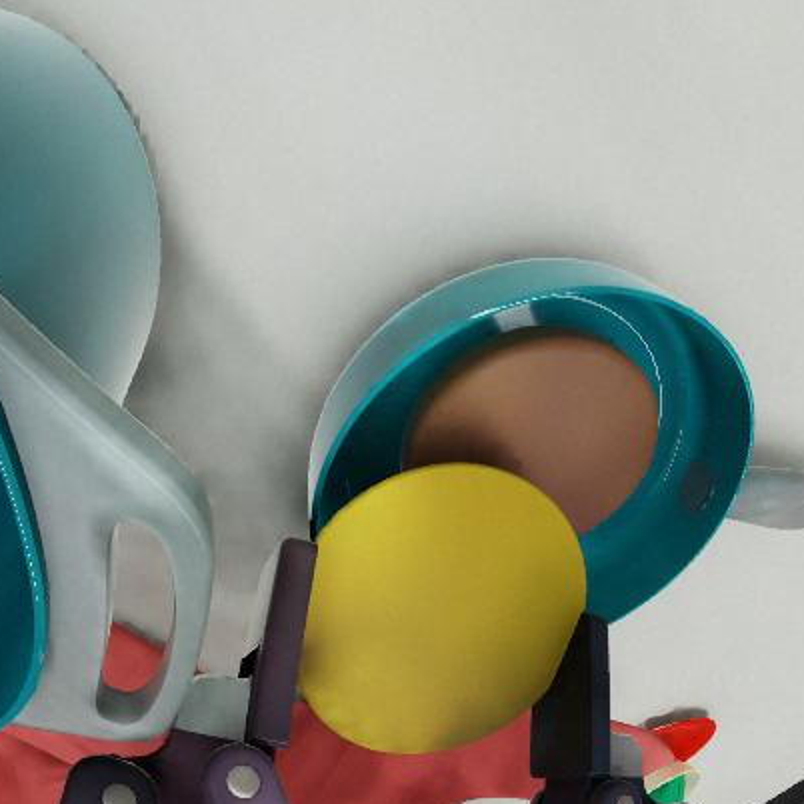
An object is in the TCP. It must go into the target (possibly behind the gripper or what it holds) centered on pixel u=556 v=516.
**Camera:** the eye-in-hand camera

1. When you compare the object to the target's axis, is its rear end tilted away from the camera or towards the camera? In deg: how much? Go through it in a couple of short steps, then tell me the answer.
If it were straight, the object would be seen about 53° from end-on
It's seen about 31° from end-on
Its rear end leans 53 - 31 = 22° towards the camera, so its leading end points away from the camera
=> towards, 22°
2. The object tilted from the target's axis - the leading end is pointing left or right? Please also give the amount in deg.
left, 15°
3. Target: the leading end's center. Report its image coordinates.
[445, 620]
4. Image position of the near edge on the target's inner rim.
[494, 310]
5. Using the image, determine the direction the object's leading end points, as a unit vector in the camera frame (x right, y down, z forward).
[-0.36, -0.15, 0.92]
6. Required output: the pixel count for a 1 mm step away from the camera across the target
2.9
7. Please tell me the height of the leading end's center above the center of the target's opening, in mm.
18.8 mm
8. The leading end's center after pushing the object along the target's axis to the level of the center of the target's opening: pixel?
[426, 557]
